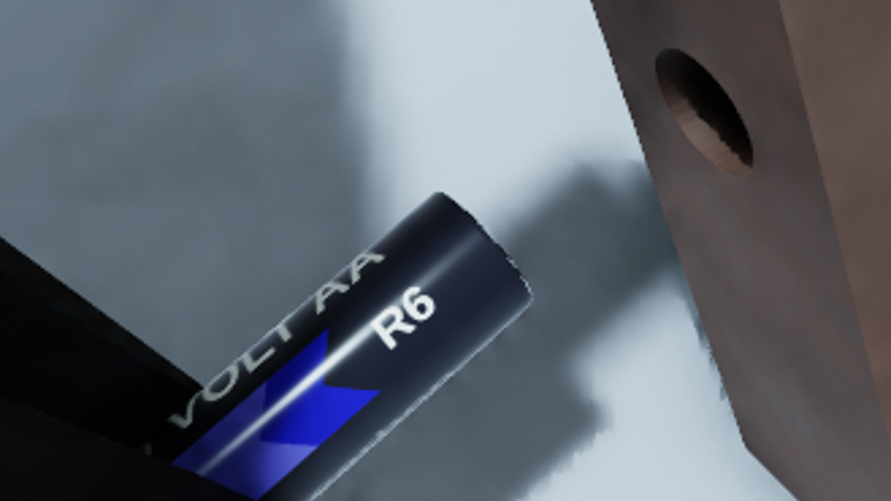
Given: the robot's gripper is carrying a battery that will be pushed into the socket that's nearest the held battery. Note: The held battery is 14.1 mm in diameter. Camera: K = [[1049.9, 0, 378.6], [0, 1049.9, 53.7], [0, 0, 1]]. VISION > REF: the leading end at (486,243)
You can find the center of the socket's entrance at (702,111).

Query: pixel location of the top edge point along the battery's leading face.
(439,187)

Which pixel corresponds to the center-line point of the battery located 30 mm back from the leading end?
(243,455)

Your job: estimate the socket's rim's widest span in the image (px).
150 px

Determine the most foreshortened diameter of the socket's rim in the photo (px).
57 px

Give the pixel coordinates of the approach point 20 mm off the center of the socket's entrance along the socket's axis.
(536,213)

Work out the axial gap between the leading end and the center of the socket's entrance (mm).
26 mm

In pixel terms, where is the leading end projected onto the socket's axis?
(488,243)

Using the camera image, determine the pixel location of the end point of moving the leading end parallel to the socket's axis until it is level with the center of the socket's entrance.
(700,111)

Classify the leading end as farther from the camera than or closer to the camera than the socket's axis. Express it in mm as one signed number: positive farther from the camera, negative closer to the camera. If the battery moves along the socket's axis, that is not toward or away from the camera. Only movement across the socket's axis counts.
0

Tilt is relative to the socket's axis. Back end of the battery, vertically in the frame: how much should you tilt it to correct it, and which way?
9°, up

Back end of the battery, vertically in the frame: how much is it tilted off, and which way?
9°, down
